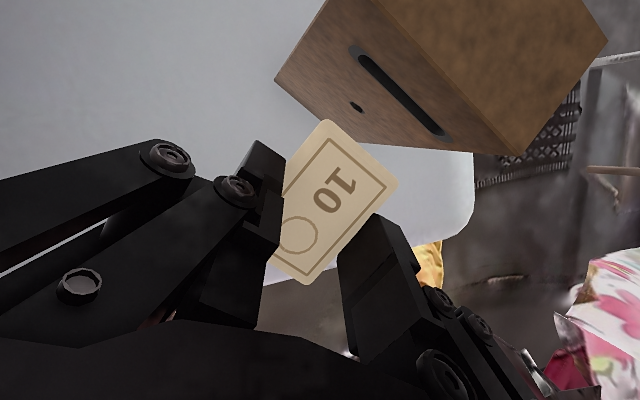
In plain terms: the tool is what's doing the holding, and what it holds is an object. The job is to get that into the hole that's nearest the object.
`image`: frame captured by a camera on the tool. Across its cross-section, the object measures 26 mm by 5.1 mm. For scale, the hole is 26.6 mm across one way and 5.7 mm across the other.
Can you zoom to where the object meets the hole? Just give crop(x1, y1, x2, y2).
crop(220, 0, 540, 320)
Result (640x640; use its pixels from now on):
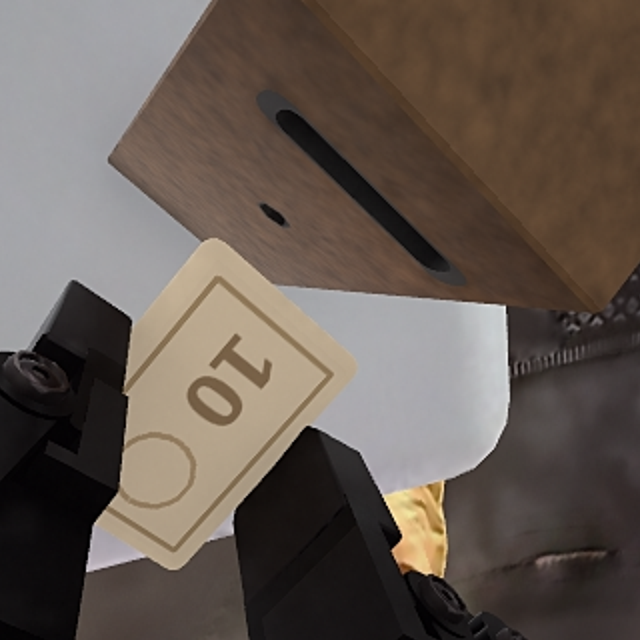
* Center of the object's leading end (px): [291, 301]
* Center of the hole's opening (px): [365, 196]
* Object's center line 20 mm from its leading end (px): [186, 422]
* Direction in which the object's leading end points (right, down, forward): [0.64, -0.75, -0.16]
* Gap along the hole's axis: 0.013 m
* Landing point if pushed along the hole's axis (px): [354, 216]
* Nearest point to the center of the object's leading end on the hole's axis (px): [295, 289]
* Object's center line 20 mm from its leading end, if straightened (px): [193, 431]
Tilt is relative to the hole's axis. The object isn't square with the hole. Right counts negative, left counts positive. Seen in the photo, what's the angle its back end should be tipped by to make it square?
-3.8°
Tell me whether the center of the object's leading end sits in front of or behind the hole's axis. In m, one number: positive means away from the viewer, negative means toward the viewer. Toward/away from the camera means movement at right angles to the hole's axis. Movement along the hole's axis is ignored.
+0.007
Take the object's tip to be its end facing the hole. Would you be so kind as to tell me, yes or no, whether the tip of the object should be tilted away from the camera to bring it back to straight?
Yes
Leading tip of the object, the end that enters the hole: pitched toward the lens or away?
Toward the lens
